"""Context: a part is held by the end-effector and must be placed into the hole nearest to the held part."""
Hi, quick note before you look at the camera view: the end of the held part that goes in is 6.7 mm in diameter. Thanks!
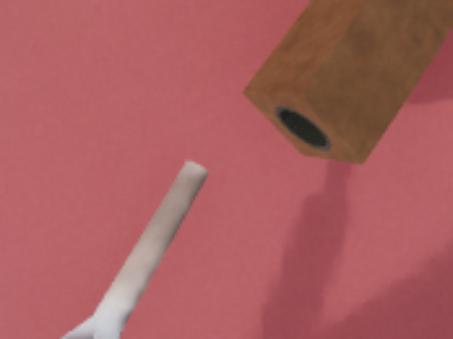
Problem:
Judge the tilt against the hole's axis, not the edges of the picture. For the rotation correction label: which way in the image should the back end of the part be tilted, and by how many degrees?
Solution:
Left, 8°
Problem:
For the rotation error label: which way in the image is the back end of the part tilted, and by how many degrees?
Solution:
Right, 8°
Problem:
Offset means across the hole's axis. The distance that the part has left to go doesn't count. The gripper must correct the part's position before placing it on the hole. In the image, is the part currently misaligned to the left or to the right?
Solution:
To the left
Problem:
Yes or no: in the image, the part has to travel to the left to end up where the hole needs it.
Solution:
No
